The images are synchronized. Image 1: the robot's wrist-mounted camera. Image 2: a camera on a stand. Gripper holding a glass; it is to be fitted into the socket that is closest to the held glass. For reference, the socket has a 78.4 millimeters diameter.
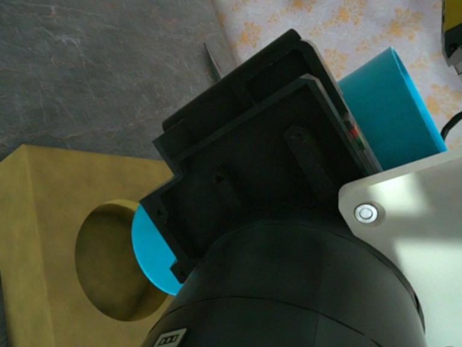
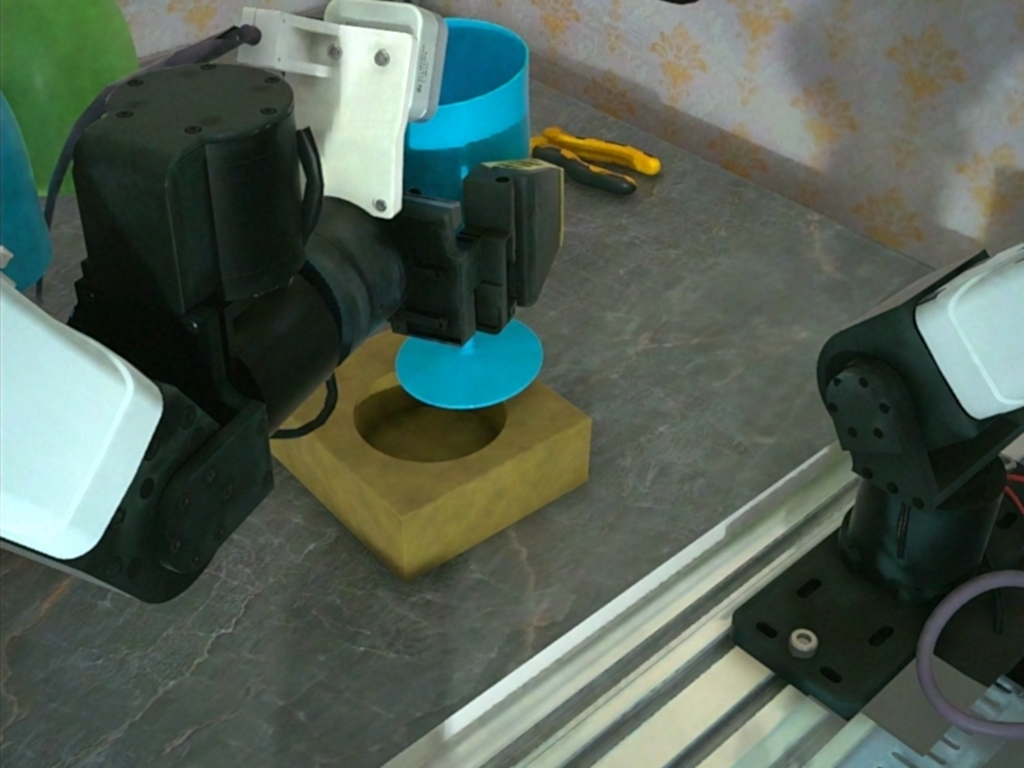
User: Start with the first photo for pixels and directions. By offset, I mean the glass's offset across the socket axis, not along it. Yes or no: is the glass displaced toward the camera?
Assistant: No
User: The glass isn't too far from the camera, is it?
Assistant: Yes, it is.
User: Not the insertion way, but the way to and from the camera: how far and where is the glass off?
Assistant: 27.8 mm too far from the camera
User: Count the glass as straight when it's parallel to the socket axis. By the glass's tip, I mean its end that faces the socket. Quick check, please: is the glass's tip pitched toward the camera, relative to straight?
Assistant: No
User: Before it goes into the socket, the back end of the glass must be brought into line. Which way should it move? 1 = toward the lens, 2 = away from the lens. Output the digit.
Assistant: 2
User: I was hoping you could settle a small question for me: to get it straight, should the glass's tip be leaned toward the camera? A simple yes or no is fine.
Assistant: Yes
